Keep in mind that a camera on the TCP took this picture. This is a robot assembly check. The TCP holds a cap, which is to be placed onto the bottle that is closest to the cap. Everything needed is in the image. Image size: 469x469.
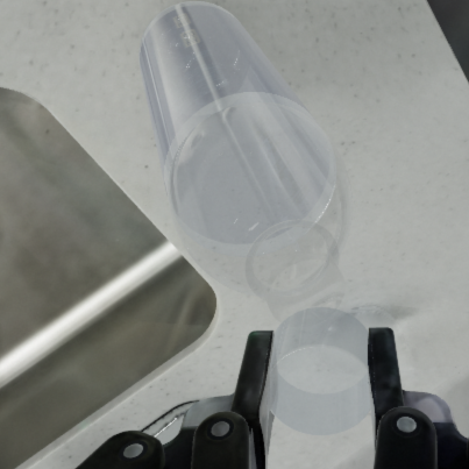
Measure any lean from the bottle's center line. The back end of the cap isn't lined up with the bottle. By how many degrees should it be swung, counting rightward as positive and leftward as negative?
+16°
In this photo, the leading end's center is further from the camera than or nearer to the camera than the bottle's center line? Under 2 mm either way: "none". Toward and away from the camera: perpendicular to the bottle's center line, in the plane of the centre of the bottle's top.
none
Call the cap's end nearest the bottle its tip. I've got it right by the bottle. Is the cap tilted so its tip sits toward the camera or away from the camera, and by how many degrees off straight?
Tip away from the camera, 10°
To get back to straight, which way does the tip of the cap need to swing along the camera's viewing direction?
Toward the camera
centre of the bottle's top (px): (293, 265)
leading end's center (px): (322, 351)
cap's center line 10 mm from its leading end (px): (320, 373)
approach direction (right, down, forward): [-0.30, -0.40, 0.87]
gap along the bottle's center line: 44.1 mm
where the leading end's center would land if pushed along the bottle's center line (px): (285, 269)
